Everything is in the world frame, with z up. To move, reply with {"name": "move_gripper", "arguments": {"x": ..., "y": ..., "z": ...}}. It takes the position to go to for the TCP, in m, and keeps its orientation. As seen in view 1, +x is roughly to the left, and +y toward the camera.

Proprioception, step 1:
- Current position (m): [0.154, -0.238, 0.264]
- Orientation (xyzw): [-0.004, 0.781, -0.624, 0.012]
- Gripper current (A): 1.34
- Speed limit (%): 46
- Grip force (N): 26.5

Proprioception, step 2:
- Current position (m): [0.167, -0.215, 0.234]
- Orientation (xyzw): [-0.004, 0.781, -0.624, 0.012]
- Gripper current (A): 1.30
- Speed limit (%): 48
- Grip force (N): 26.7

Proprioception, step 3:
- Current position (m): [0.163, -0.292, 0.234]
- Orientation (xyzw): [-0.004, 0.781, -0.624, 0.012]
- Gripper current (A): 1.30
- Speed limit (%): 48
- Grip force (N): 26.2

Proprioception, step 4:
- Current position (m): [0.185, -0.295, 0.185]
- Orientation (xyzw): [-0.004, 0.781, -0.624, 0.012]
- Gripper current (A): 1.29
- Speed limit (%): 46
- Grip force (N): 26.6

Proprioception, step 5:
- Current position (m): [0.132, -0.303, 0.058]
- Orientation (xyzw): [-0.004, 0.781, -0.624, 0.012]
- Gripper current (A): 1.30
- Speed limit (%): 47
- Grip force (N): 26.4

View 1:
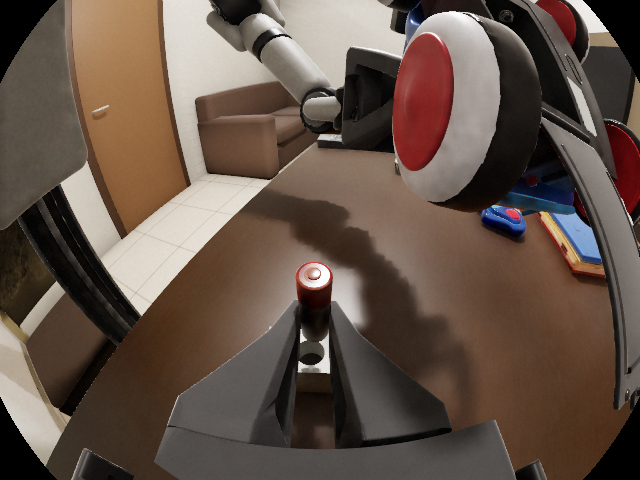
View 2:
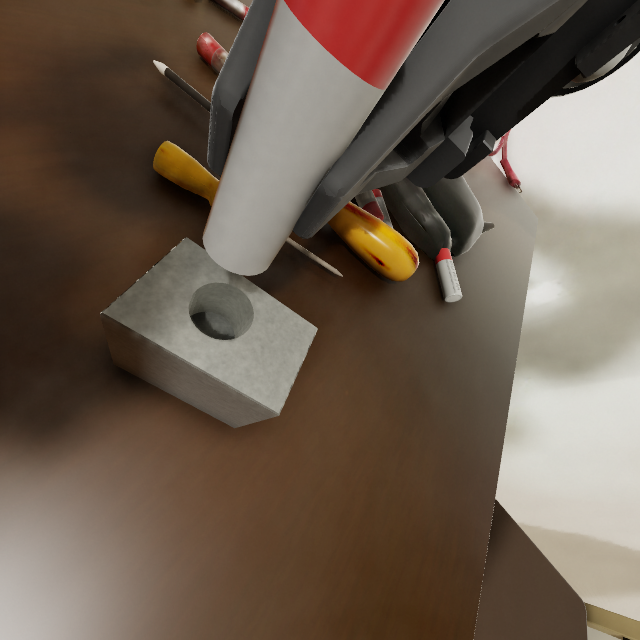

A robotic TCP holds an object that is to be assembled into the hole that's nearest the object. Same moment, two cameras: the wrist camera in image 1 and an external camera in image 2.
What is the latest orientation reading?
[-0.004, 0.781, -0.624, 0.012]
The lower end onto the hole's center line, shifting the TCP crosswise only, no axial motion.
{"name": "move_gripper", "arguments": {"x": 0.135, "y": -0.302, "z": 0.058}}
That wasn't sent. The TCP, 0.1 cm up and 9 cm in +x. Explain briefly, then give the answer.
Now at [0.132, -0.303, 0.058]
Move by [0.090, 0.000, 0.001]
x: 0.132 + 0.090 = 0.222
y: -0.303 + 0.000 = -0.303
z: 0.058 + 0.001 = 0.059
=> {"name": "move_gripper", "arguments": {"x": 0.222, "y": -0.303, "z": 0.059}}
